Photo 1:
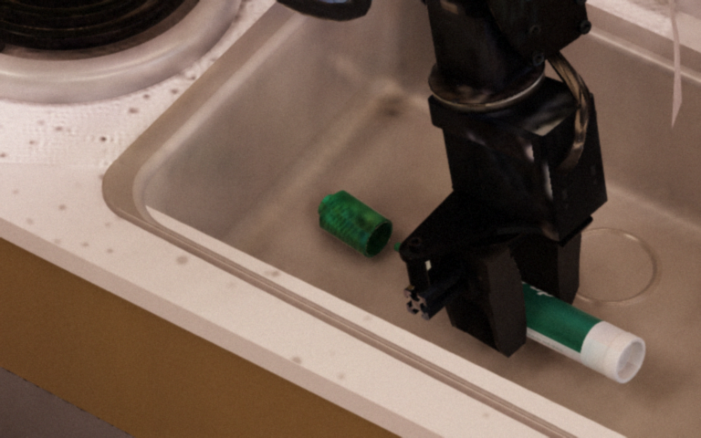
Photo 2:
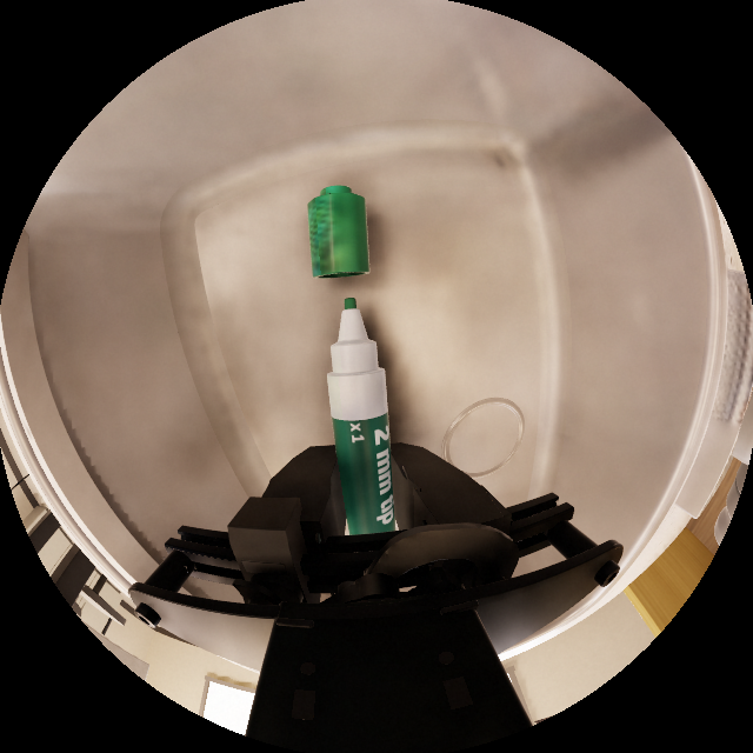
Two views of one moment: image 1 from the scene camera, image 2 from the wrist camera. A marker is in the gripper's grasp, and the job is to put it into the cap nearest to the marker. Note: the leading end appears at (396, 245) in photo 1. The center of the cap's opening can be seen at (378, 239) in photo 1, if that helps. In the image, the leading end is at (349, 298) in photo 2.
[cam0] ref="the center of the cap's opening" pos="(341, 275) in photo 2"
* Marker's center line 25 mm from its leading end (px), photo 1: (445, 270)
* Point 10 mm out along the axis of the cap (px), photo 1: (398, 251)
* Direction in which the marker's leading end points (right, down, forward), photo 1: [-0.73, -0.36, 0.58]
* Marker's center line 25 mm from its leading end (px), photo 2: (356, 381)
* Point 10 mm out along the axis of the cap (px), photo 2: (344, 308)
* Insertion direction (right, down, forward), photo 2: [-0.07, -0.95, -0.31]
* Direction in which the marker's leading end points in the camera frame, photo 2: [-0.08, -0.99, -0.13]
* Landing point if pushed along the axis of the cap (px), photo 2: (348, 274)
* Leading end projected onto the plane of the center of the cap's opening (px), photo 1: (382, 236)
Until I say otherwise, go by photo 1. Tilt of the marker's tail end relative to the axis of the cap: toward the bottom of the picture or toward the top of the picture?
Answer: Up
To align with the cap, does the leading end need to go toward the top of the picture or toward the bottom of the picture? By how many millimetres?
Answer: Down, 1.4 mm
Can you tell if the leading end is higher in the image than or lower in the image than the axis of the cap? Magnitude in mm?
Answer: Higher, 1.4 mm
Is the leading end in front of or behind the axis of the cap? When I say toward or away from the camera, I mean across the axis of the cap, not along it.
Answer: Behind
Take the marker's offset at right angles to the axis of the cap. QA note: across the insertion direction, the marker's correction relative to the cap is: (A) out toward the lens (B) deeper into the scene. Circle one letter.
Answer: A
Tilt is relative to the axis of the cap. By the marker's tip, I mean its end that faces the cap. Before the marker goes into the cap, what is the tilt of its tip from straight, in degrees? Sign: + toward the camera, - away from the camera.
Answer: -8°
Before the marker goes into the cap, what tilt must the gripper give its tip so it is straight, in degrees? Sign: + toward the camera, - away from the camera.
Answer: +8°
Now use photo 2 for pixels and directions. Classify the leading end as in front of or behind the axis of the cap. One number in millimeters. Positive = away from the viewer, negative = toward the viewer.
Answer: 0.2
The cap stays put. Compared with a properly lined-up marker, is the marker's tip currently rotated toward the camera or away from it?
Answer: The tip is rotated 10° away from the camera.
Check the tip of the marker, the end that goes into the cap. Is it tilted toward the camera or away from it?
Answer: Away from it
